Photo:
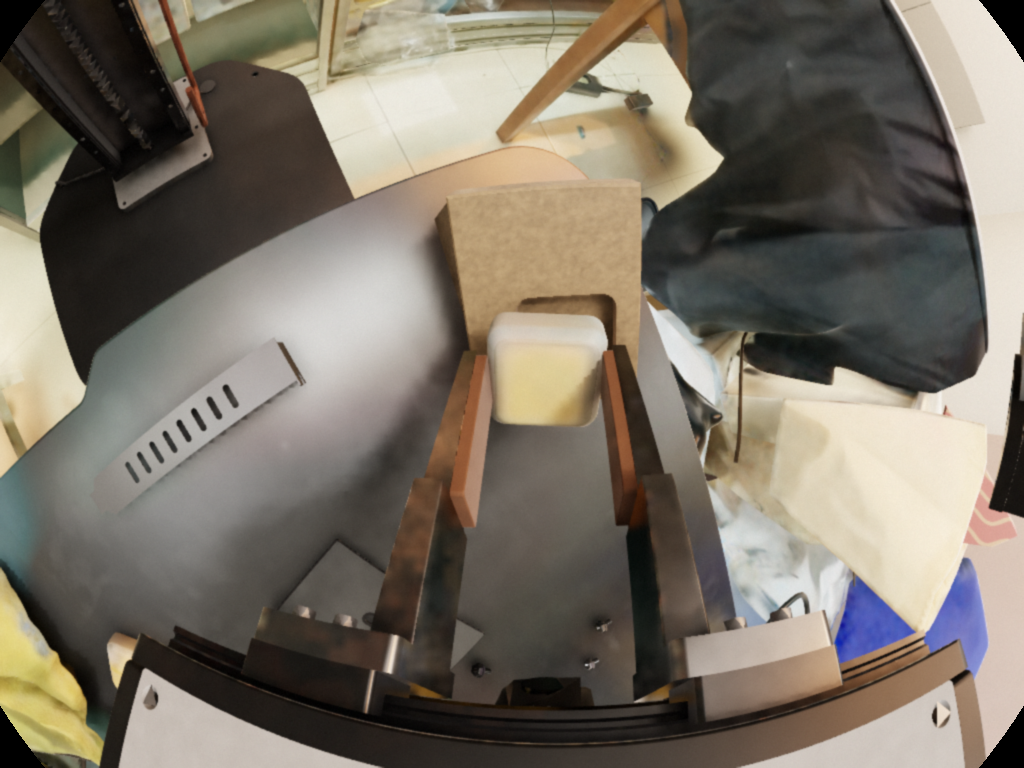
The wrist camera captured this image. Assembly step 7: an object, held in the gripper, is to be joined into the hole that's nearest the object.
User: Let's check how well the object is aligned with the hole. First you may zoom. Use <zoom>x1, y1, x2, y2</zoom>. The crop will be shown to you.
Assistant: <zoom>390, 200, 650, 460</zoom>
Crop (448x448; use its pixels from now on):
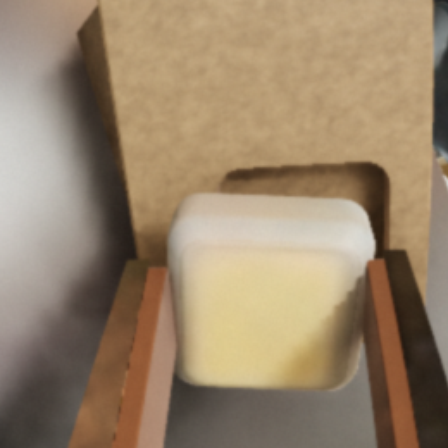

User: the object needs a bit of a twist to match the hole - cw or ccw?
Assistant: ccw

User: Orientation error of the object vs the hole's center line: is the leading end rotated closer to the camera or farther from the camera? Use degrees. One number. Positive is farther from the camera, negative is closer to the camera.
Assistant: 0

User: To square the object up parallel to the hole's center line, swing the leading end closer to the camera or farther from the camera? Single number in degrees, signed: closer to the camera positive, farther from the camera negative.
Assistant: 0

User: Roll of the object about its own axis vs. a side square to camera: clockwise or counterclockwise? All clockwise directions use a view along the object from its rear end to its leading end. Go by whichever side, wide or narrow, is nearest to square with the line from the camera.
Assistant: Clockwise

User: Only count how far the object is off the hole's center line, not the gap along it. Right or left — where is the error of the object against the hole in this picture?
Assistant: Left

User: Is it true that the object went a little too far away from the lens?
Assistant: No

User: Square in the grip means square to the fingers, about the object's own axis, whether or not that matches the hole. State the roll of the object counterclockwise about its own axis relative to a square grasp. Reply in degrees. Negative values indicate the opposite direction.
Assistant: -6

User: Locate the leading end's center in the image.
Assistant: (267, 280)

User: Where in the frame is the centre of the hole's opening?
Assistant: (306, 244)

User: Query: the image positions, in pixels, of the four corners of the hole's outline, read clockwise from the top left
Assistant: (214, 169), (390, 161), (387, 311), (229, 318)

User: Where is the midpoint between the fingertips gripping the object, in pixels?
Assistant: (268, 296)

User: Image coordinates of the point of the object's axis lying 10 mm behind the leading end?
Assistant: (267, 309)

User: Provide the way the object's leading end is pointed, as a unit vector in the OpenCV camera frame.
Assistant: [0.08, -0.54, 0.84]

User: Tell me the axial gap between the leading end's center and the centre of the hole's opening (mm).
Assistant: 23 mm

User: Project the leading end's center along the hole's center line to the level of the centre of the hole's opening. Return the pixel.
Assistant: (268, 226)

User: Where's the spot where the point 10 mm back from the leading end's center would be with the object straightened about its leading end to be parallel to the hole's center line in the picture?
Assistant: (267, 310)

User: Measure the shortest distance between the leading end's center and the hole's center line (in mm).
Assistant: 9 mm
